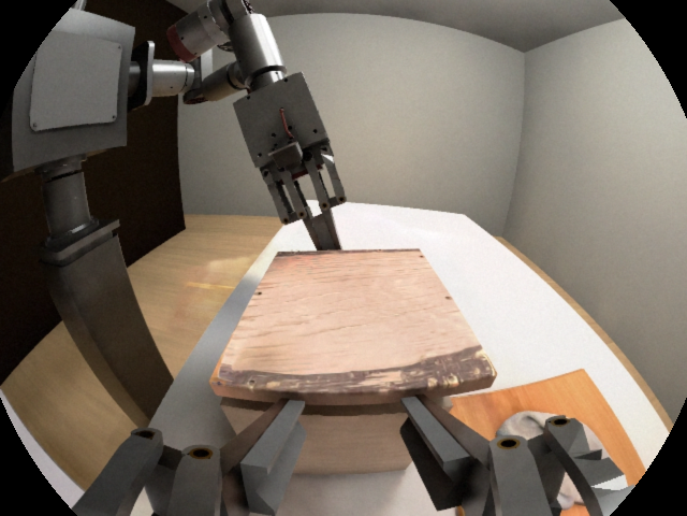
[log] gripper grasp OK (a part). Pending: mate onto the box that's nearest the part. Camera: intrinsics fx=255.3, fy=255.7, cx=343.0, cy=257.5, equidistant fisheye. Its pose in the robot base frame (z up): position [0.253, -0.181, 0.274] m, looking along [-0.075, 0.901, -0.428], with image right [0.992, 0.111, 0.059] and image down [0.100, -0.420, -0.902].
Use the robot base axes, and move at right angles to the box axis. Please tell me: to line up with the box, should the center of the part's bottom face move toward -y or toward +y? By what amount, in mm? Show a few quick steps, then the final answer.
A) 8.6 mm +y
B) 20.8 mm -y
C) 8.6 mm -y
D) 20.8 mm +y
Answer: Move to the right ≈ -10.3 mm, along [1.00, 0.06, 0.00]
Move away from the viewer ≈ 9.2 mm, along [-0.06, 1.00, 0.00]
y: -10.3 × 0.06 + 9.2 × 1.0 = 8.6 mm
So: A
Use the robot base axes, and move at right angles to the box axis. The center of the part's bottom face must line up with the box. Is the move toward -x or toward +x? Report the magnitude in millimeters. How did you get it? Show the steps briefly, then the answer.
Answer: Move to the right ≈ -10.3 mm, along [1.00, 0.06, 0.00]
Move away from the viewer ≈ 9.2 mm, along [-0.06, 1.00, 0.00]
x: -10.3 × 1.0 + 9.2 × -0.06 = -10.9 mm
So: -x, 10.9 mm
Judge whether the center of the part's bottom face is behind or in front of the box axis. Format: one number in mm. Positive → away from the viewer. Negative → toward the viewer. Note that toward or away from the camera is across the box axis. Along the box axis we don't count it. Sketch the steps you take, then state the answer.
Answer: Bottom at (351, 308), box at (336, 326)
Gap along the axis ≈ 26.8 mm
Pushed straight on, it lands at (348, 334)
Its miss has a component of 7.4 px toward the viewer
Scale that way ≈ 0.8 px/mm
Offset = 7.4 / 0.8 = 9.2 mm
So: -9.2
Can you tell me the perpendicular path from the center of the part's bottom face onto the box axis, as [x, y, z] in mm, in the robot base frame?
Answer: [-10.9, 8.5, 0.0]
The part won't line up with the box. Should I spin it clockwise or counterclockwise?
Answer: Spin it 2° counterclockwise.
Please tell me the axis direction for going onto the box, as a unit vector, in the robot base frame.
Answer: [0.00, 0.00, -1.00]
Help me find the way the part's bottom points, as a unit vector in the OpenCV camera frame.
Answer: [0.03, 0.91, 0.41]
